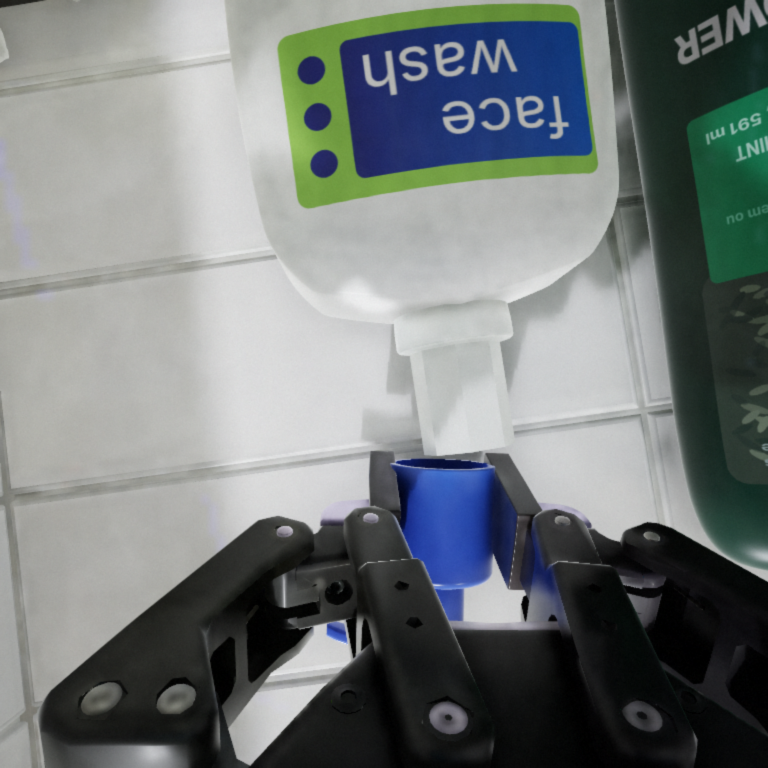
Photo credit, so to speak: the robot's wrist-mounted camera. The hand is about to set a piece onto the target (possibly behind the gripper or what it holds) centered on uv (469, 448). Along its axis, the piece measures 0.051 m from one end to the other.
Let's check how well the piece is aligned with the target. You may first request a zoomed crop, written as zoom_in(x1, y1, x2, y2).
zoom_in(320, 390, 580, 650)
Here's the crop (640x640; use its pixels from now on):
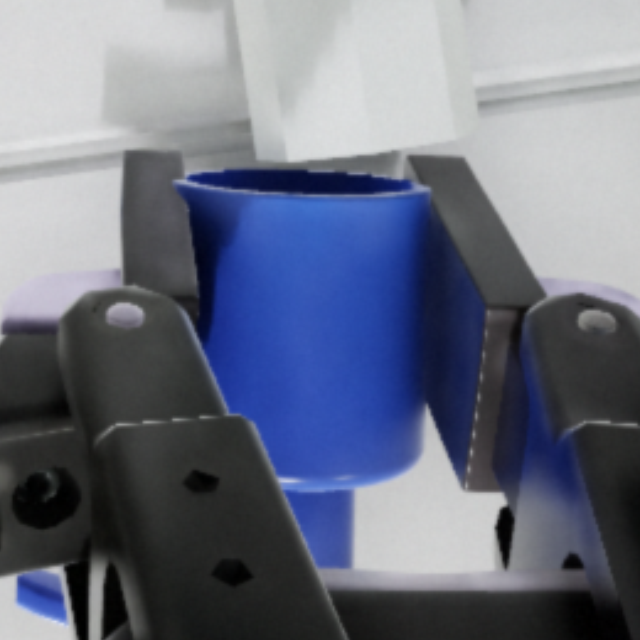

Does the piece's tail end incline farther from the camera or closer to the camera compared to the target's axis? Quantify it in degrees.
0°

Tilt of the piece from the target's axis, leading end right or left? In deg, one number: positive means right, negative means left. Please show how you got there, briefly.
Leading end at (300, 181)
30 mm back along its center line: (294, 443)
If it were straight, that would be at (338, 442)
The difference has a component of 43.4 px left
At about 8.75 px/mm, that's 43.4 / 8.75 = 5.0 mm
Its tail end leans asin(5.0 / 30) = 10° that way, so its leading end points right
=> 10
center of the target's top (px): (368, 145)
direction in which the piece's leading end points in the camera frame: [0.02, -1.00, 0.03]
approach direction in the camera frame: [-0.14, -0.99, 0.05]
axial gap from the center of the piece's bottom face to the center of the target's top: 3.3 mm
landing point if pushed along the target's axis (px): (295, 152)
